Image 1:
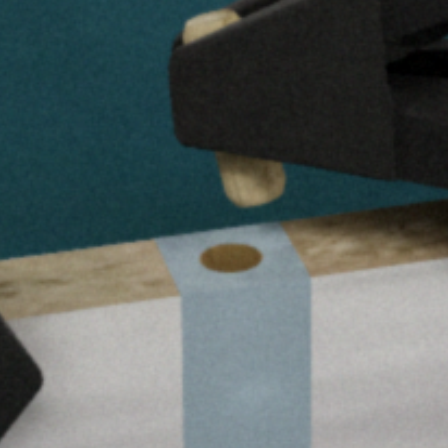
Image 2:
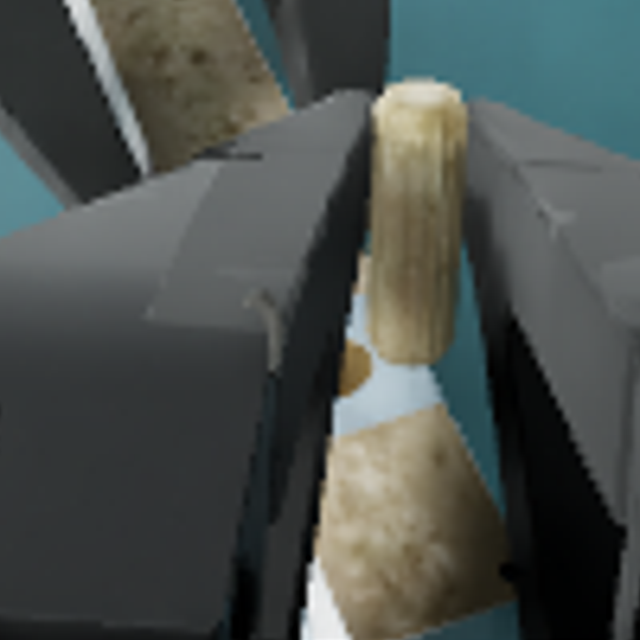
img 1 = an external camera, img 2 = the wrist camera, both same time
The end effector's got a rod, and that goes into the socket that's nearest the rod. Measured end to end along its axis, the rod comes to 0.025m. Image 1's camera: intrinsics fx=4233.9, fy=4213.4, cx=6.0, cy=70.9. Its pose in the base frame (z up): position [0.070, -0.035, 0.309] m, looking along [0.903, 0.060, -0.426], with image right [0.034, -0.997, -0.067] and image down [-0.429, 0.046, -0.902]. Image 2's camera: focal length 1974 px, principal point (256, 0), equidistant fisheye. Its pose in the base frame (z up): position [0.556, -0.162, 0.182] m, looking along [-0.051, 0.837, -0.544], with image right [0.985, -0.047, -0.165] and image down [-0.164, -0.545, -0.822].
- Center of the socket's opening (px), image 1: (230, 258)
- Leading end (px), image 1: (259, 197)
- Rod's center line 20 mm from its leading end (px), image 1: (219, 52)
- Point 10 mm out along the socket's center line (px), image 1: (227, 188)
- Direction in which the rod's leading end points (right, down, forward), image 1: [0.27, 0.93, 0.23]
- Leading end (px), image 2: (409, 349)
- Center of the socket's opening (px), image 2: (330, 369)
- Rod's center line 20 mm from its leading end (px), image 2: (419, 147)
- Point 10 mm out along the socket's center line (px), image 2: (314, 290)
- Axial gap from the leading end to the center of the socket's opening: 4.7 mm
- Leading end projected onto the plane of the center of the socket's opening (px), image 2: (415, 386)
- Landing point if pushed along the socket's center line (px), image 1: (260, 229)

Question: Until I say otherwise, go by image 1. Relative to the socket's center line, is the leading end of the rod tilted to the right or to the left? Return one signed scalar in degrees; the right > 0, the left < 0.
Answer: 12

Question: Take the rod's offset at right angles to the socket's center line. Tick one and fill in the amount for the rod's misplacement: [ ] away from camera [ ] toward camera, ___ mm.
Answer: Away from camera, 7.5 mm

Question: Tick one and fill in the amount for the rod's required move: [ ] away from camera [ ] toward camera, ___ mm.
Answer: Toward camera, 7.5 mm

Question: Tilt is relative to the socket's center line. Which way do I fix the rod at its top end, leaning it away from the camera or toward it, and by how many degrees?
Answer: Toward the camera, 11°

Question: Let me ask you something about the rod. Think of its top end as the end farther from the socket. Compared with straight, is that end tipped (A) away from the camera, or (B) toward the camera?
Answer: A

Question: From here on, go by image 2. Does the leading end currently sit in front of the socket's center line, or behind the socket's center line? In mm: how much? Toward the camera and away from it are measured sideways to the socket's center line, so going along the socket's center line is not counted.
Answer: In front, 4.2 mm
